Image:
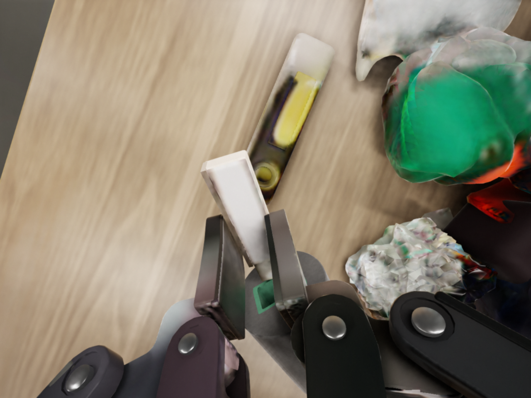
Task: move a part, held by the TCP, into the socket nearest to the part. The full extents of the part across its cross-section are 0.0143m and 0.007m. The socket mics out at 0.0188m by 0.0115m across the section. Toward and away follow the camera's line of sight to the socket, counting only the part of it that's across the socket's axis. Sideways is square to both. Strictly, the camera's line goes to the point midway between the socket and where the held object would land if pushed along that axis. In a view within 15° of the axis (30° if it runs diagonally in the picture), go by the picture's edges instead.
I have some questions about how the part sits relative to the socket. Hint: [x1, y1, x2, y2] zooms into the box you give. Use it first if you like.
[180, 140, 380, 340]
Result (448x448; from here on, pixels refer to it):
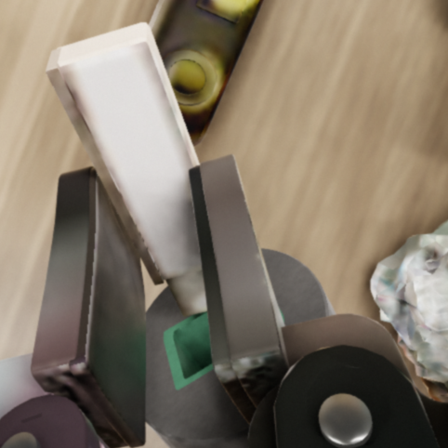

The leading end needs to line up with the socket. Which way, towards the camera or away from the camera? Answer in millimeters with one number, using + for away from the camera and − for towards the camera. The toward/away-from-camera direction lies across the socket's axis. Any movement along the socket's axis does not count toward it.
-6.4

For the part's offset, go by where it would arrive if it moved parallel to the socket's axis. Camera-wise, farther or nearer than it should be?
Farther

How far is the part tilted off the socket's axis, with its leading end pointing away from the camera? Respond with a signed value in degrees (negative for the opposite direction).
9

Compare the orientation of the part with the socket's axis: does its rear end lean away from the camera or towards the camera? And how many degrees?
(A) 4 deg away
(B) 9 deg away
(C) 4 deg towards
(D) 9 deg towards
D

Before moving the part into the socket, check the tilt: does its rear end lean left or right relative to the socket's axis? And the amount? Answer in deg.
right, 7 deg

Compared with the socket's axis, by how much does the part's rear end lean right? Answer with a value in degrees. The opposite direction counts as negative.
7

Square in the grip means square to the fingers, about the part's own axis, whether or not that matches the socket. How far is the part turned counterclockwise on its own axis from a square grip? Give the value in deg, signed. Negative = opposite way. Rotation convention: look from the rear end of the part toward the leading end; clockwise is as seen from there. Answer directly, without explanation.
0

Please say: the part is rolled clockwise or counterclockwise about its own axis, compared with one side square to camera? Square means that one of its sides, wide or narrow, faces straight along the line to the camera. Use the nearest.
clockwise

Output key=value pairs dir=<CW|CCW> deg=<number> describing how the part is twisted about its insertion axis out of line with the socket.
dir=CW deg=12

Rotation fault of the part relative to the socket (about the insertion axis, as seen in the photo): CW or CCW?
CW
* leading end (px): [210, 301]
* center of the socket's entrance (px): [221, 329]
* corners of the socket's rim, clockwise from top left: [171, 332], [255, 284], [277, 327], [184, 379]
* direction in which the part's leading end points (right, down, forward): [0.28, 0.78, 0.57]
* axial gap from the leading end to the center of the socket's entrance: 1.2 mm
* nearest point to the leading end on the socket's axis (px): [218, 325]
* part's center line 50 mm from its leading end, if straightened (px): [73, 96]
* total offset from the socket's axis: 6.6 mm
